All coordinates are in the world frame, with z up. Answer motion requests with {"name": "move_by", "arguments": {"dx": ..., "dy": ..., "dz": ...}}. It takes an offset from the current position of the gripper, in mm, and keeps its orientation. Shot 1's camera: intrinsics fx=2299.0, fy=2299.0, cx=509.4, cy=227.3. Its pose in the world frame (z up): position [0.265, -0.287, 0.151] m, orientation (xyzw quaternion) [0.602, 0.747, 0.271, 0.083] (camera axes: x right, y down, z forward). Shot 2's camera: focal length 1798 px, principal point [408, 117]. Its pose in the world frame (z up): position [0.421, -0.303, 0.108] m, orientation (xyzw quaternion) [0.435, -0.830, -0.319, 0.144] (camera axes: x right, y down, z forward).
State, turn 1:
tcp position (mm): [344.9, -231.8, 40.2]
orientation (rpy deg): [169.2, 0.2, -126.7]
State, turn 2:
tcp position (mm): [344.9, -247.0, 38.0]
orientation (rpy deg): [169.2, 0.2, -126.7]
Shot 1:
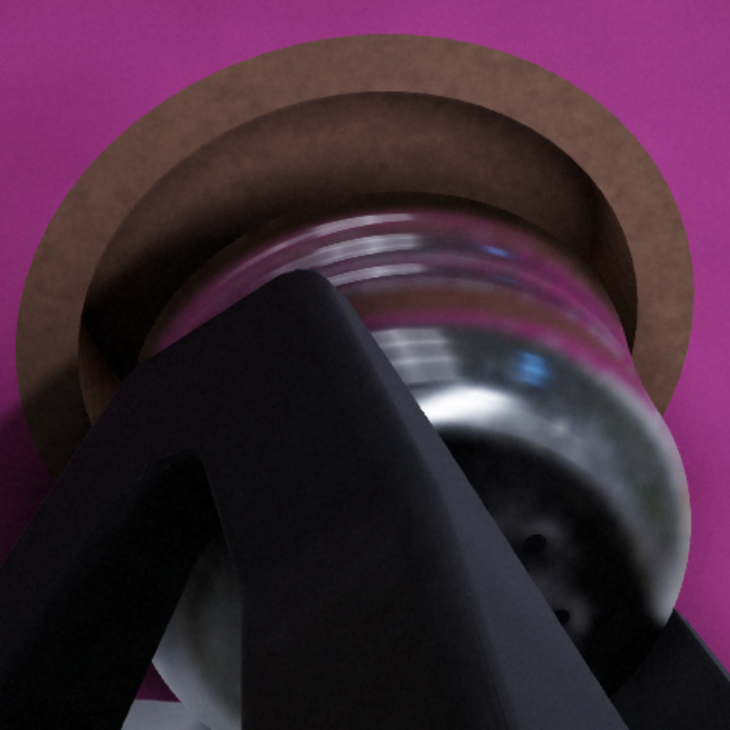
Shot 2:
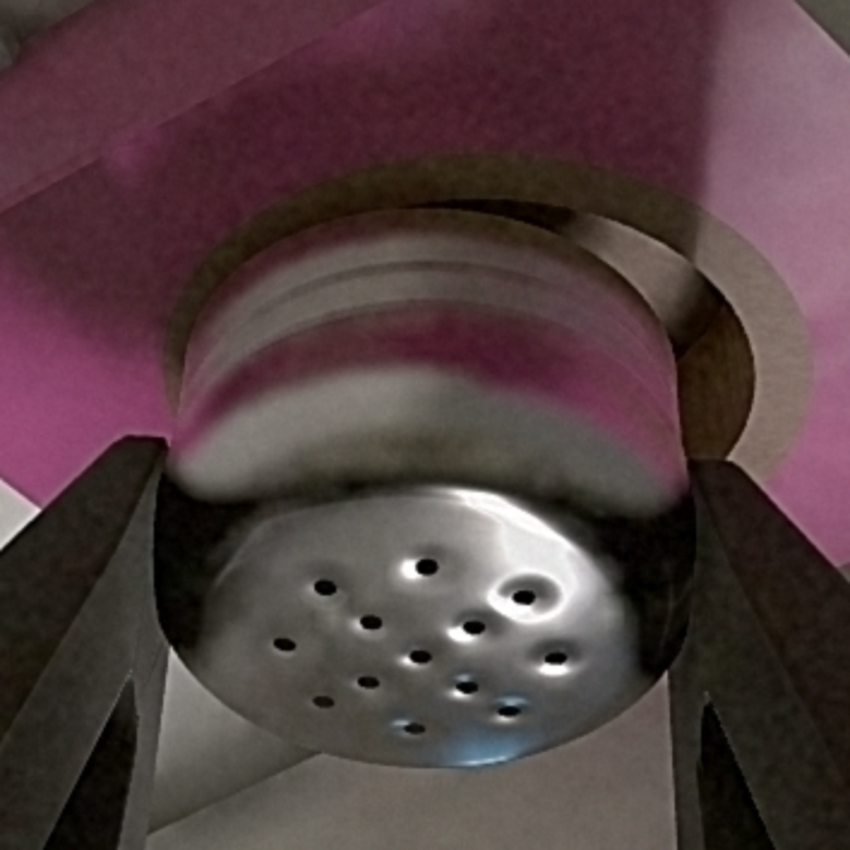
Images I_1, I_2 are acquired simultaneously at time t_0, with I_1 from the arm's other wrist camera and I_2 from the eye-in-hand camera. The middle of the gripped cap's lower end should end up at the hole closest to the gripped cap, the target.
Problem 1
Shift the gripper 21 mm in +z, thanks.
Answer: {"name": "move_by", "arguments": {"dx": 0.0, "dy": 0.0, "dz": 21.0}}
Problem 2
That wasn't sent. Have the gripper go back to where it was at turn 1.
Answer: {"name": "move_by", "arguments": {"dx": 0.0, "dy": 15.2, "dz": 2.2}}
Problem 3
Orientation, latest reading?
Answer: [169.2, 0.2, -126.7]
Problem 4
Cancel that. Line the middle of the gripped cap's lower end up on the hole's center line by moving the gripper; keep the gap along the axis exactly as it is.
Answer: {"name": "move_by", "arguments": {"dx": -3.8, "dy": -2.0, "dz": 0.0}}
